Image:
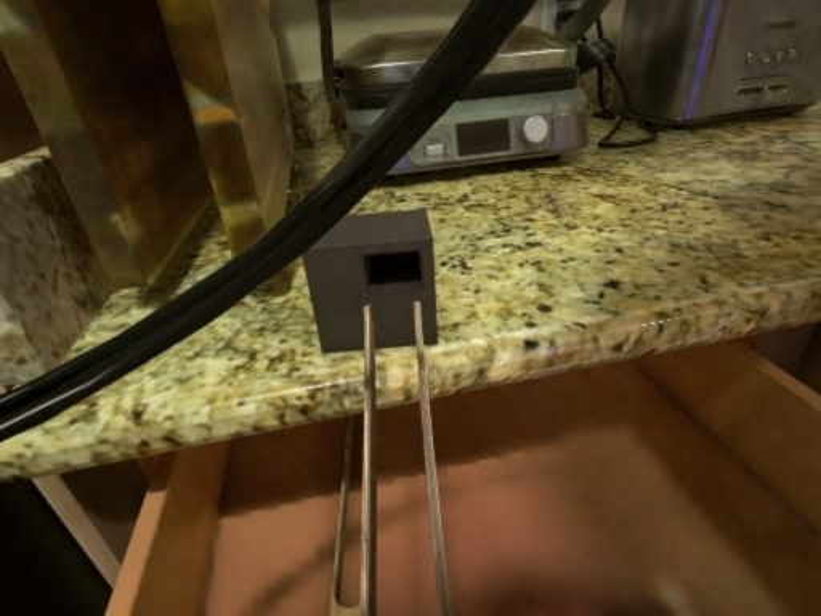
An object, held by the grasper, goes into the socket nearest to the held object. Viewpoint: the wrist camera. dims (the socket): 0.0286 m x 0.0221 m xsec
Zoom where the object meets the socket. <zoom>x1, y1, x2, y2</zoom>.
<zoom>200, 150, 570, 520</zoom>
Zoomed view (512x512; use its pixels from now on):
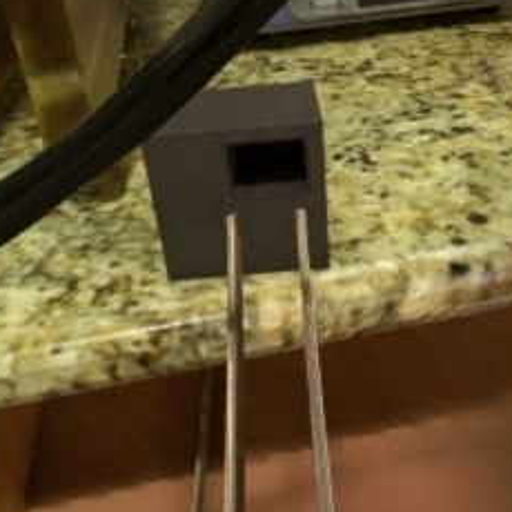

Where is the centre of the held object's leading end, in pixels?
(268, 228)

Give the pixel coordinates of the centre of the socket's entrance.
(268, 169)

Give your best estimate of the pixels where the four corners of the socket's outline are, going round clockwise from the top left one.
(225, 145), (305, 138), (308, 192), (232, 199)

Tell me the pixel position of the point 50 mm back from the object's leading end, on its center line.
(273, 359)

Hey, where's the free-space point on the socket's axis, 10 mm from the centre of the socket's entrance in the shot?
(268, 182)

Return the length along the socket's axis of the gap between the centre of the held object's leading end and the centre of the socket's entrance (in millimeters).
31.0 mm

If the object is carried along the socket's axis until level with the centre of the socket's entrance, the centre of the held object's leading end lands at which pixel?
(266, 185)

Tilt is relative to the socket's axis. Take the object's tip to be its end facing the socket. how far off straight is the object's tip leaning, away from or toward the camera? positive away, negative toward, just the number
-14°

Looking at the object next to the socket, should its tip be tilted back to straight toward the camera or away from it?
Its tip should be tilted back away from the camera.

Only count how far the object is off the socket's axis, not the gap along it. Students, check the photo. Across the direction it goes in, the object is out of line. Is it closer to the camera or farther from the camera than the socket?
Farther

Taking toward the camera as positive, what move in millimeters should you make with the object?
6.5 mm
